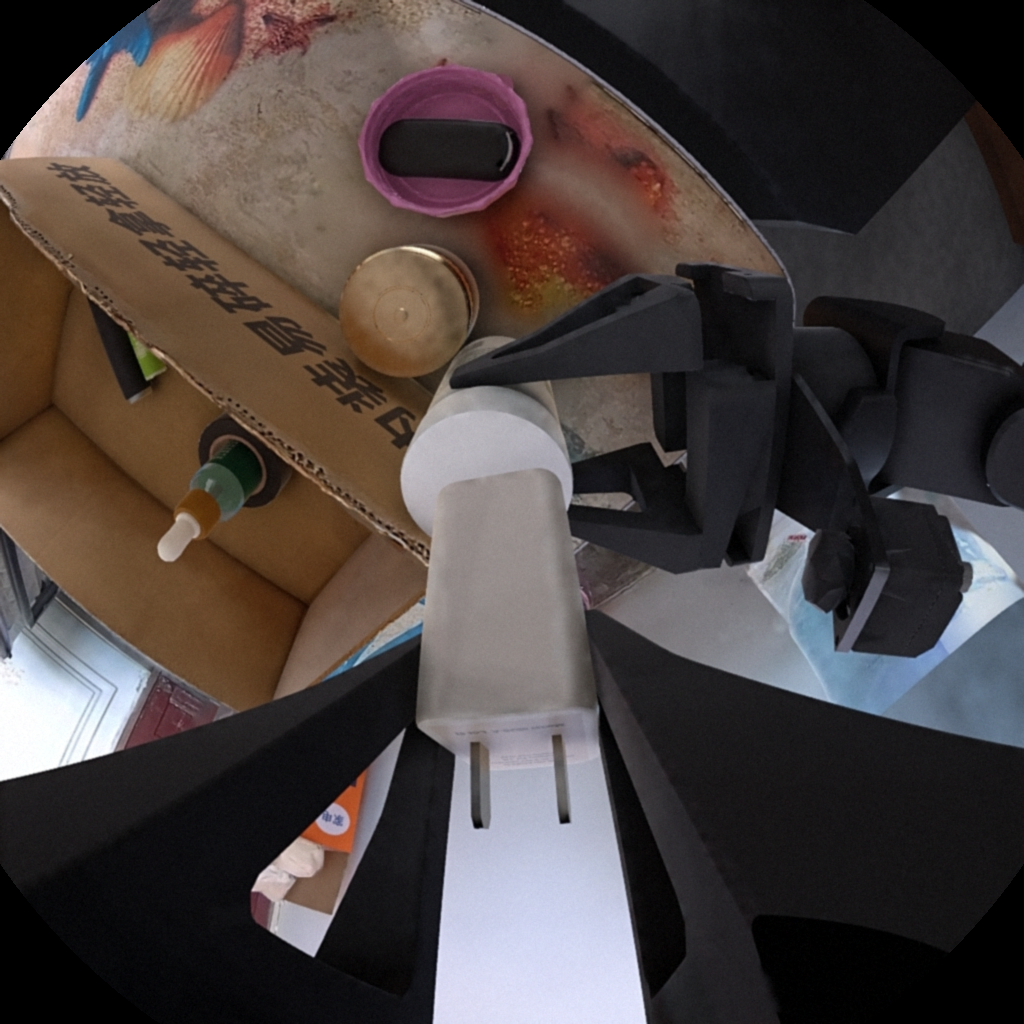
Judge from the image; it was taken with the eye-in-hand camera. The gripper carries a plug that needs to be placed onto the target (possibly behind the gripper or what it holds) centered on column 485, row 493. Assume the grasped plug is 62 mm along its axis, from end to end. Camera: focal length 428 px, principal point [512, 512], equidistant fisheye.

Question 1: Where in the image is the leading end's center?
[511, 536]
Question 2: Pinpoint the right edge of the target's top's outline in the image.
[571, 499]
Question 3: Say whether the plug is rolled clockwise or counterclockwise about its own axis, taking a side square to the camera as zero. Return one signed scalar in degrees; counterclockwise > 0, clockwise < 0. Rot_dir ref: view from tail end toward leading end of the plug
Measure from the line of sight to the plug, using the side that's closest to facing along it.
9
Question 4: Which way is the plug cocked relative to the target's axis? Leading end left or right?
left
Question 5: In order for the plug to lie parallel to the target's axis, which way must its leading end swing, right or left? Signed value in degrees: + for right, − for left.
3
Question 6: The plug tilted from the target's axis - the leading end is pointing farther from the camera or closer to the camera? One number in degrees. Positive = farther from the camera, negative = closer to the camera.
-9
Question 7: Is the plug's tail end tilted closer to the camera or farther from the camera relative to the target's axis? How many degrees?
farther, 9°
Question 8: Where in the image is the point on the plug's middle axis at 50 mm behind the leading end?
[523, 759]
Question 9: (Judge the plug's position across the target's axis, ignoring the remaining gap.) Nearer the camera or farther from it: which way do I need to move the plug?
Farther from it.
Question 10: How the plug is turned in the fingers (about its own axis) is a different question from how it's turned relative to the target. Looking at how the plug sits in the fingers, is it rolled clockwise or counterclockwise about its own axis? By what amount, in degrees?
counterclockwise, 1°
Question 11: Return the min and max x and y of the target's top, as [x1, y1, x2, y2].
[400, 414, 571, 557]
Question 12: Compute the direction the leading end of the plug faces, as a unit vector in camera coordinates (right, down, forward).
[-0.04, -0.71, 0.71]
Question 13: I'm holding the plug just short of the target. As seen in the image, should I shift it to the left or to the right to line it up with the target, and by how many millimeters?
To the left, 7 mm
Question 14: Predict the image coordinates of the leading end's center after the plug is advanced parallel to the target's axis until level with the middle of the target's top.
[512, 475]
